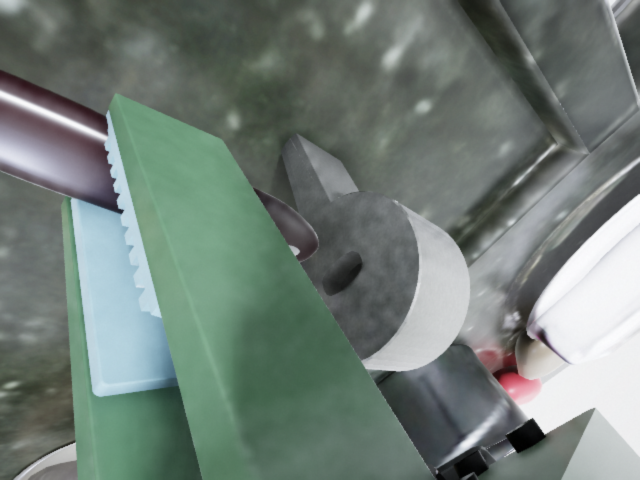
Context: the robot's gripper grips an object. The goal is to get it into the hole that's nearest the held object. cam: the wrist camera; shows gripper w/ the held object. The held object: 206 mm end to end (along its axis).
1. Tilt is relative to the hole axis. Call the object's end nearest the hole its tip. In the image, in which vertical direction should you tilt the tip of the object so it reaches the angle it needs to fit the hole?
Up

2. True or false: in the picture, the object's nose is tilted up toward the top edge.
False

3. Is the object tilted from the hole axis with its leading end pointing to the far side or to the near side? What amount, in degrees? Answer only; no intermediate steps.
5° to the near side

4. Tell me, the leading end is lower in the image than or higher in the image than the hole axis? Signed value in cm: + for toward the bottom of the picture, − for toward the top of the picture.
-0.40

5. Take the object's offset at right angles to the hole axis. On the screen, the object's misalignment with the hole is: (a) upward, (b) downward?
(a) upward

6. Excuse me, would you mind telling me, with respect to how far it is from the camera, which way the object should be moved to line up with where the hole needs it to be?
Farther from the camera

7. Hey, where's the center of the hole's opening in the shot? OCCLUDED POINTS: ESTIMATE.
[341, 273]

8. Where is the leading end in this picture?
[312, 250]

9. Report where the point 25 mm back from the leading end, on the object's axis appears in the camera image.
[239, 220]

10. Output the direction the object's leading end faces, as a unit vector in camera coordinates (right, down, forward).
[0.74, 0.32, 0.59]

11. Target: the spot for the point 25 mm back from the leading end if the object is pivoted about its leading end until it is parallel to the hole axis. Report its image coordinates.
[241, 224]
